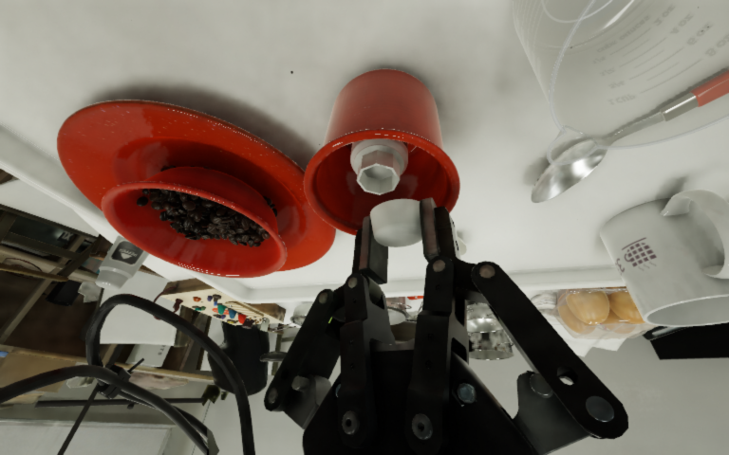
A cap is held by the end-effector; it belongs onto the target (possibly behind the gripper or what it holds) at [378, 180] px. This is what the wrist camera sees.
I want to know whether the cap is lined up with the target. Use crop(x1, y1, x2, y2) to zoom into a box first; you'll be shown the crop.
crop(310, 120, 450, 260)
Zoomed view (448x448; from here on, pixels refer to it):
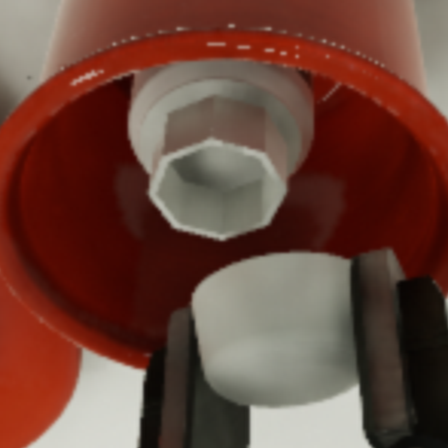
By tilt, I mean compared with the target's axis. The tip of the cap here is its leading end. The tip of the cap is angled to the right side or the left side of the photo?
It is angled to the left side.
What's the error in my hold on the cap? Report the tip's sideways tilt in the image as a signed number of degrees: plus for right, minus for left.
-7°
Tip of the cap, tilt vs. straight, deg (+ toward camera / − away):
12°
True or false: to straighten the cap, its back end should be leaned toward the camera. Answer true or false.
true
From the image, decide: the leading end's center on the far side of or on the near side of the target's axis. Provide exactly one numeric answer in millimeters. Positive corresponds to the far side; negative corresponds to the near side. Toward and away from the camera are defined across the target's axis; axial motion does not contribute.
5.3
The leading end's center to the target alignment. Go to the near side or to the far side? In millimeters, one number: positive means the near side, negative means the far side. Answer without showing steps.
5.3
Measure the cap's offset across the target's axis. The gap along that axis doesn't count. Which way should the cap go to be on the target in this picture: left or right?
left
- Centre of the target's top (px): [218, 192]
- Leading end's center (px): [280, 297]
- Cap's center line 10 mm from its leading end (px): [286, 347]
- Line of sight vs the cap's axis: 64°
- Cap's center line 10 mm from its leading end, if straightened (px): [280, 341]
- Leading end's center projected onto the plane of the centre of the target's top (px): [280, 213]
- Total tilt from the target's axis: 14°
